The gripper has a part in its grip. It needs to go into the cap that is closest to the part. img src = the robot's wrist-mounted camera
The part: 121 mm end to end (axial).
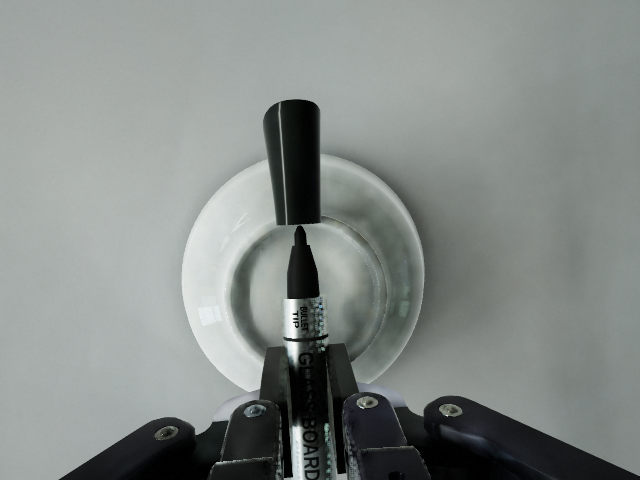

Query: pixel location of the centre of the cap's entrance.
[298, 224]

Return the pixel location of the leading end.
[299, 225]

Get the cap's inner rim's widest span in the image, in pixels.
39

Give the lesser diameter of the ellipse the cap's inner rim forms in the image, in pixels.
0

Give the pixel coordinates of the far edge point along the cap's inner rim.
[298, 224]

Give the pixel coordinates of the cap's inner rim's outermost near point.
[298, 224]

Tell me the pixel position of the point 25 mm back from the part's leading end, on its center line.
[303, 299]

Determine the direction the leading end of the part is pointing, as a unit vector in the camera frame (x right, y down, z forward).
[-0.06, -1.00, 0.03]

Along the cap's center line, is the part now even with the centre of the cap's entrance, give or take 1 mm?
Yes

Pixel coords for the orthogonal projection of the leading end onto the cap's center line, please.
[298, 225]

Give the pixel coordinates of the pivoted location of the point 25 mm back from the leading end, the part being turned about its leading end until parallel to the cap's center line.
[303, 299]

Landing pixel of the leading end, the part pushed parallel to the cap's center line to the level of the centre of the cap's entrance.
[299, 224]

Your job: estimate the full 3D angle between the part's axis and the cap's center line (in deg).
4
